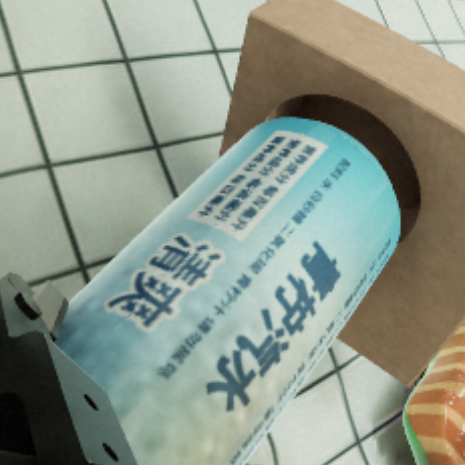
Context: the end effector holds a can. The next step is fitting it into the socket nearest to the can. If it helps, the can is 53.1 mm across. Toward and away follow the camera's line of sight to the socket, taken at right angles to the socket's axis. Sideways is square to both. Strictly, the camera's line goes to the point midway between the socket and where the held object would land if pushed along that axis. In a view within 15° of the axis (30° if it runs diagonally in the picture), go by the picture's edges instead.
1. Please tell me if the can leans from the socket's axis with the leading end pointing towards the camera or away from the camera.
Towards

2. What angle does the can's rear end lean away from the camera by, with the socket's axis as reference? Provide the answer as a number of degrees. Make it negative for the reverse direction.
2.1
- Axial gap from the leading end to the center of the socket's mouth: 7.9 mm
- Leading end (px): (322, 190)
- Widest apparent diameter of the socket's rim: 184 px
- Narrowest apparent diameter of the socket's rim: 134 px
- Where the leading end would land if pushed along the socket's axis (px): (335, 176)
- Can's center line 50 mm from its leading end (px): (225, 303)

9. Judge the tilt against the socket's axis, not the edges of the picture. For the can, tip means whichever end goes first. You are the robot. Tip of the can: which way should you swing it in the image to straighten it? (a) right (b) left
a
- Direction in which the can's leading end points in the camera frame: [0.59, -0.65, 0.49]
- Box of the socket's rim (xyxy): [257, 94, 420, 254]
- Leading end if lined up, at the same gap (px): (322, 191)
